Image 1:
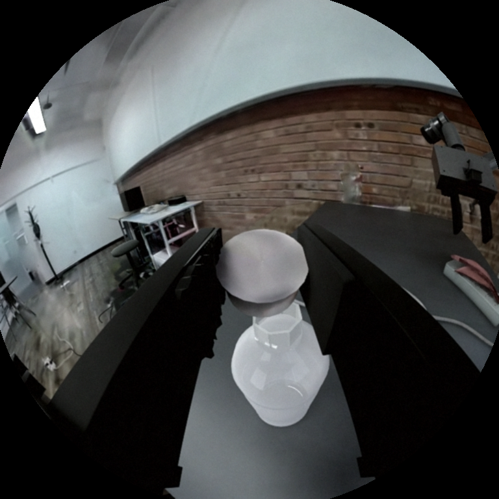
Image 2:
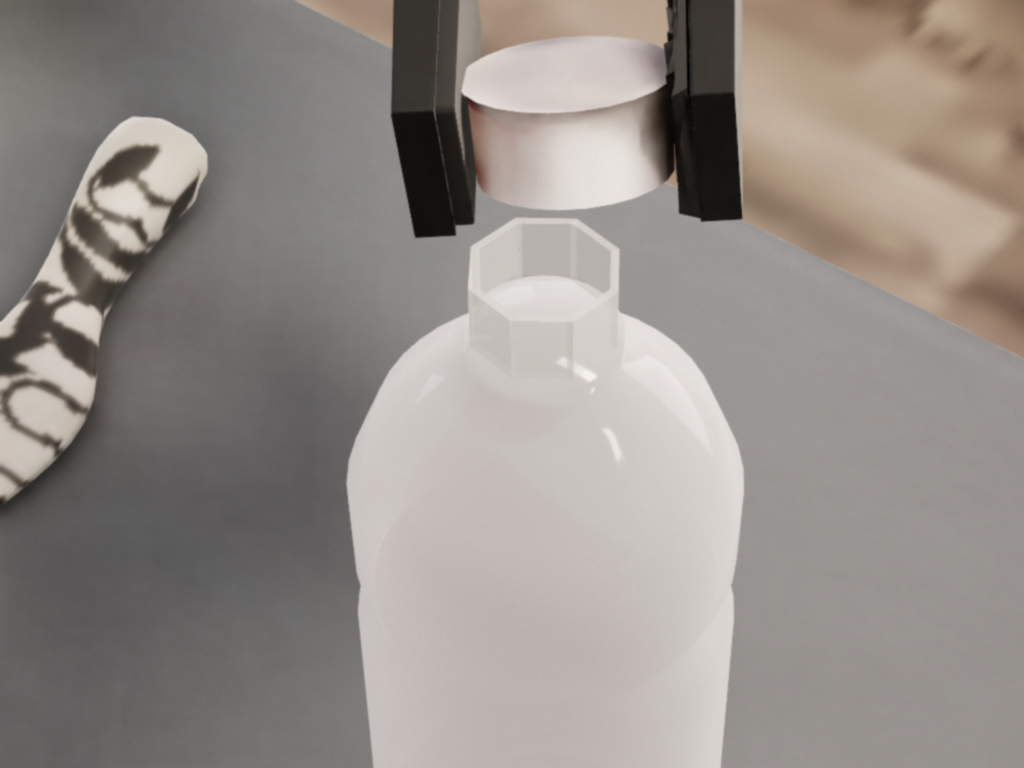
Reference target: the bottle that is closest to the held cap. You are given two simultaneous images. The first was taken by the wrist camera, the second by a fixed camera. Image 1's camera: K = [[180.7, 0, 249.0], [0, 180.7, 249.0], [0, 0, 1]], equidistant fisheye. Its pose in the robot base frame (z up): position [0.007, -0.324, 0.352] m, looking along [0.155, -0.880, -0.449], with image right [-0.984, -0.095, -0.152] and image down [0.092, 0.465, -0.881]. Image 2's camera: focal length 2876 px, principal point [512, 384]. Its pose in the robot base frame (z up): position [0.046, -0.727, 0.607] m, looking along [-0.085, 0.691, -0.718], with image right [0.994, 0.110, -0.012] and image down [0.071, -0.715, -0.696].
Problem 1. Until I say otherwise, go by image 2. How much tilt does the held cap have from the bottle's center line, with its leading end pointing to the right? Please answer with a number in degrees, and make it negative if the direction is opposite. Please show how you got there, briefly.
Leading end at [576, 171]
10 mm back along its center line: [571, 112]
If it were straight, that would be at [576, 123]
The difference has a component of 5.1 px to the left
At about 6.38 px/mm, that's 5.1 / 6.38 = 0.8 mm
Its rear end leans asin(0.8 / 10) = 5° that way, so its leading end points to the right
Answer: +5

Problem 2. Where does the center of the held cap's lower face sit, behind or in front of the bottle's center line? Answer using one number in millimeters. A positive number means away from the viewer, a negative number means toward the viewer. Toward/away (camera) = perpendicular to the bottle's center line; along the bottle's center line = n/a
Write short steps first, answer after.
Image 2: leading end at [576, 171], bottle at [544, 269]
Image 1: leading end at [262, 284], bottle at [276, 314]
Let g be the gap along the axis, d the offset away from image 2's camera, and s the offset to the right in image 2
s ≈ 5.2 mm
In image 2 it looks 15.5 mm out along the axis: 0.72 g + 0.69 d - 0.01 s = 15.5
In image 1 it looks 13.8 mm out along the axis: 0.67 g - 0.74 d - 0.04 s = 13.8
Solving: g = 21.3 mm, d = 0.3 mm
Answer: +0.3

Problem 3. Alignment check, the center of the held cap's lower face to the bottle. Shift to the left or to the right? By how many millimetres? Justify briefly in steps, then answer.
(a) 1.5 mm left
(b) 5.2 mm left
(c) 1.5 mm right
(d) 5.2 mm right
Leading end at [576, 171], bottle at [544, 269]
Gap along the axis ≈ 21.2 mm
Pushed straight on, it lands at [575, 268]
Its miss has a component of 31.5 px to the right
Scale that way ≈ 6.1 px/mm
Offset = 31.5 / 6.1 = 5.2 mm
Answer: b

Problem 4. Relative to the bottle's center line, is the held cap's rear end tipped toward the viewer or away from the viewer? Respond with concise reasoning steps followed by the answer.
If it were straight, the held cap would be seen about 48° from end-on
It's seen about 68° from end-on
Its rear end leans 68 - 48 = 20° away from the viewer, so its leading end points toward the viewer
Answer: away

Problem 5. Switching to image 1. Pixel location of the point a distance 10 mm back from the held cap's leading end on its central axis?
[262, 270]

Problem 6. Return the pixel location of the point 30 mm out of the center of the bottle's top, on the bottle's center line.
[272, 265]

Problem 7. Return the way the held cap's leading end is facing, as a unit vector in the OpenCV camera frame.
[0.06, 0.68, 0.73]

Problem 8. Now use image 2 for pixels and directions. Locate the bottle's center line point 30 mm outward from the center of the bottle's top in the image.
[543, 130]

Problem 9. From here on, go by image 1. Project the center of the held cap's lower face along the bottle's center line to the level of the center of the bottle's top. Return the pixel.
[266, 315]

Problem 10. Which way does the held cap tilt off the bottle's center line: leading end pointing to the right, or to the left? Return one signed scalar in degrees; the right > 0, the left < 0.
-5

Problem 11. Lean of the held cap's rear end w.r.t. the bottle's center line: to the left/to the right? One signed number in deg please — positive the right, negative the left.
+5
